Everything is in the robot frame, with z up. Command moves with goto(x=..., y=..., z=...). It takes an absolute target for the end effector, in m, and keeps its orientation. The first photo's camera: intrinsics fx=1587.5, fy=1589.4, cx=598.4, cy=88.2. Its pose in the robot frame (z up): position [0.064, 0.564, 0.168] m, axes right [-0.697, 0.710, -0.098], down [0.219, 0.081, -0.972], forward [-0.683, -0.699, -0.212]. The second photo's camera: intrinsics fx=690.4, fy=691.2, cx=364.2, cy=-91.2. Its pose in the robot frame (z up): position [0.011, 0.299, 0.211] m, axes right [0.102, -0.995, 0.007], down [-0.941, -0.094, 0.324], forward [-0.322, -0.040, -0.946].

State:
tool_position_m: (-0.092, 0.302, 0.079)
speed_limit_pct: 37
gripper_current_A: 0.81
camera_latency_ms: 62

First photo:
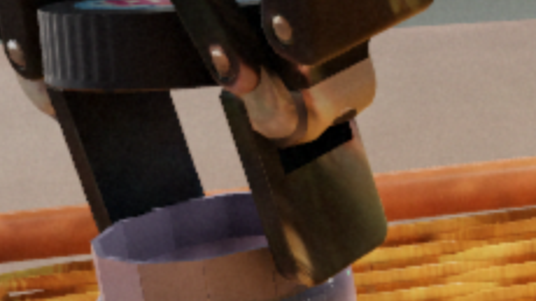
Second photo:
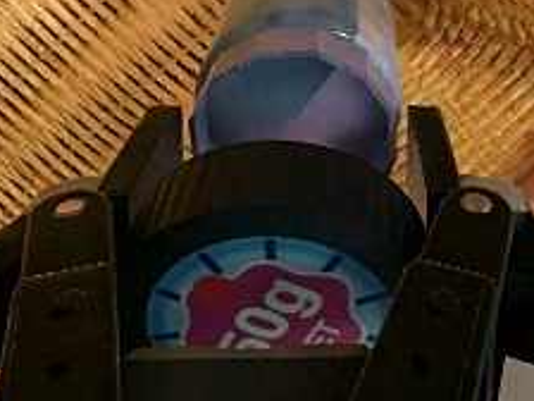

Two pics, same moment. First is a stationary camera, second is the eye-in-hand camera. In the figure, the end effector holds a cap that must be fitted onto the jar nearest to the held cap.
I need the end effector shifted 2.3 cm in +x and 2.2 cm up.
goto(x=-0.069, y=0.302, z=0.101)
